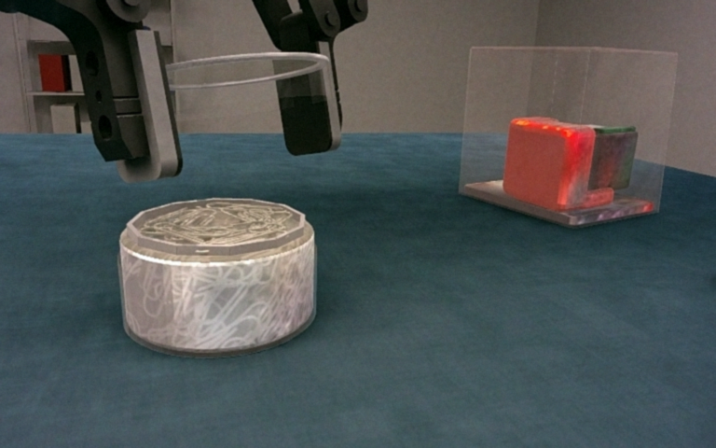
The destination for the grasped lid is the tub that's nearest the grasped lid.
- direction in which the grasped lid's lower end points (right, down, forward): [0.13, 0.98, 0.16]
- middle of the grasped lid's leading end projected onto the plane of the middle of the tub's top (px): [240, 211]
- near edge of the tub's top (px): [219, 246]
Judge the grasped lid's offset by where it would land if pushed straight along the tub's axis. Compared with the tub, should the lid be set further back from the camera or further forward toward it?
Further forward
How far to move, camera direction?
9 mm toward the camera.
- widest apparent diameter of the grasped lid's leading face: 199 px
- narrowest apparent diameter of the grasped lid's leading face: 13 px
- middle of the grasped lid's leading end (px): [237, 109]
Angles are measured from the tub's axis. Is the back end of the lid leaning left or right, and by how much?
Left, 8°
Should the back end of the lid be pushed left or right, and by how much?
Right, 8°
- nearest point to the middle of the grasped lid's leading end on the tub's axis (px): [216, 111]
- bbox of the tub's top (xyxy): [126, 198, 305, 245]
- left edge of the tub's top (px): [127, 221]
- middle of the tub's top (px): [220, 218]
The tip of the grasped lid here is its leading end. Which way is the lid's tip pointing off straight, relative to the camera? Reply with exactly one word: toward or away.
toward
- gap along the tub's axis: 33 mm
